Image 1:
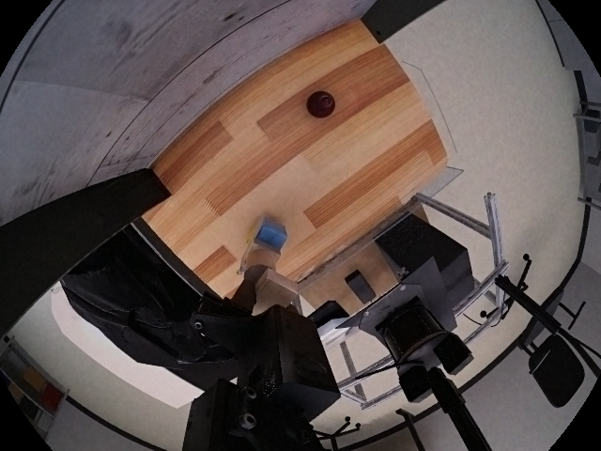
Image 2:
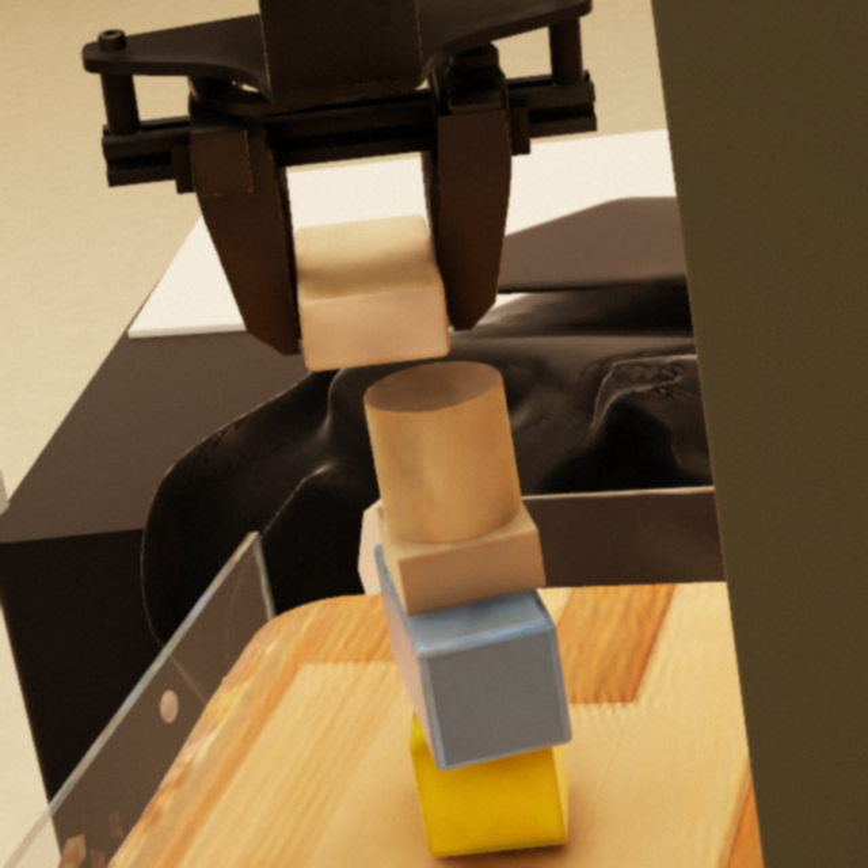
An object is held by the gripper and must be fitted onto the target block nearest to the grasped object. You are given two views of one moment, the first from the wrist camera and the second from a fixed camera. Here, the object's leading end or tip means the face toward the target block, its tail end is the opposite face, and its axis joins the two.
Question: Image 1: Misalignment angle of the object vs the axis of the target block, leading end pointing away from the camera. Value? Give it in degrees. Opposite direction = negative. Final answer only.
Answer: -0.8
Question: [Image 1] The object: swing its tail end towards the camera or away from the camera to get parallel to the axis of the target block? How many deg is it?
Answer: 0.8° towards
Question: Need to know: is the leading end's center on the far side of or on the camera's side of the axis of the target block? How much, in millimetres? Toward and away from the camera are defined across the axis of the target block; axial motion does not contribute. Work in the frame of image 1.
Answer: 13.5 mm to the far side
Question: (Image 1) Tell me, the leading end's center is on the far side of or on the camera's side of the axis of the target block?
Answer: Far side
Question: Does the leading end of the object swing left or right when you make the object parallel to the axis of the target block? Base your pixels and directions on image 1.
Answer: Left
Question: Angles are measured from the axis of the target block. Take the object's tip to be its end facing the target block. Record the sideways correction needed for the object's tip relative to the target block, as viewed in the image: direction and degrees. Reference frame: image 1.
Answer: Left, 4.3°
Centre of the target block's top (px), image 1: [259, 278]
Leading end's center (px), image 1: [264, 299]
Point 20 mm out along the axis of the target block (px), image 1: [259, 292]
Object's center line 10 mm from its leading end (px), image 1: [263, 306]
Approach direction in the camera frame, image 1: [-0.13, -0.36, 0.93]
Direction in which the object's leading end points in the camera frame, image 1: [-0.05, -0.36, 0.93]
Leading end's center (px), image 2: [372, 325]
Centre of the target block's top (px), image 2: [432, 385]
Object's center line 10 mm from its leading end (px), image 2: [367, 279]
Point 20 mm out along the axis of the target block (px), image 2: [417, 295]
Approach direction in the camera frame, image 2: [0.16, 0.92, 0.36]
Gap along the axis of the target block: 12.1 mm
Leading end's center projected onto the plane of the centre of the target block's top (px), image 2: [381, 378]
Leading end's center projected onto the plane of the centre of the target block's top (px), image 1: [264, 290]
